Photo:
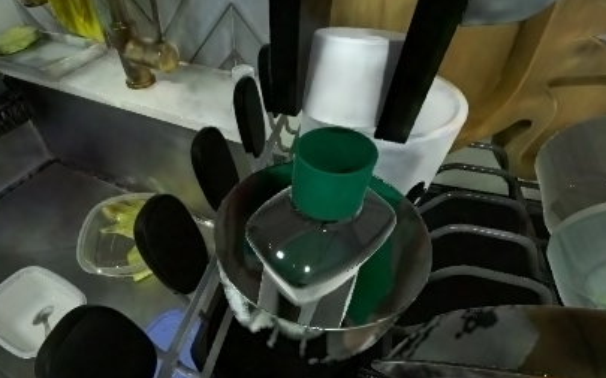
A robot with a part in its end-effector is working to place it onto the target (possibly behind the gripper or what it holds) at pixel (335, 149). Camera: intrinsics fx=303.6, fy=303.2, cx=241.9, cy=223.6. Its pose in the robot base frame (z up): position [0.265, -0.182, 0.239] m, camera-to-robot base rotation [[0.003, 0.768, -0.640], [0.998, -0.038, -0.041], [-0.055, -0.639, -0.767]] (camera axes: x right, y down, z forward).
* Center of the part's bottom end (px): (345, 112)
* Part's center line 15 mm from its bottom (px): (360, 48)
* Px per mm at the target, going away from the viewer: 2.4
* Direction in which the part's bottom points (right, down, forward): [-0.04, 0.78, 0.62]
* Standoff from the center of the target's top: 2.7 mm
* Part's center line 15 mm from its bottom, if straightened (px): (358, 52)
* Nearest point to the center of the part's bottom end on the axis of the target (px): (337, 139)
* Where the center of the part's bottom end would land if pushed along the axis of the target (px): (343, 121)
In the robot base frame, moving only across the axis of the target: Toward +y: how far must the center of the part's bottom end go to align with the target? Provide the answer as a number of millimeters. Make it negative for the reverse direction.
-4.5
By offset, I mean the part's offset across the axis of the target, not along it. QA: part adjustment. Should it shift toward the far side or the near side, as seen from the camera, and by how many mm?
Near side, 13.1 mm
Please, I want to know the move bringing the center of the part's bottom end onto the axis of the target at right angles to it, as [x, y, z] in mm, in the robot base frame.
[12.4, -4.5, 0.0]
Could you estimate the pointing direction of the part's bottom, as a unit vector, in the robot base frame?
[0.20, -0.09, -0.98]
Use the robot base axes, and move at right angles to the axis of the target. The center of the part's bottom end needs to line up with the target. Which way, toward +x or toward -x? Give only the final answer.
+x
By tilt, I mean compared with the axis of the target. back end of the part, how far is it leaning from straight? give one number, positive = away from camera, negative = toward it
+13°
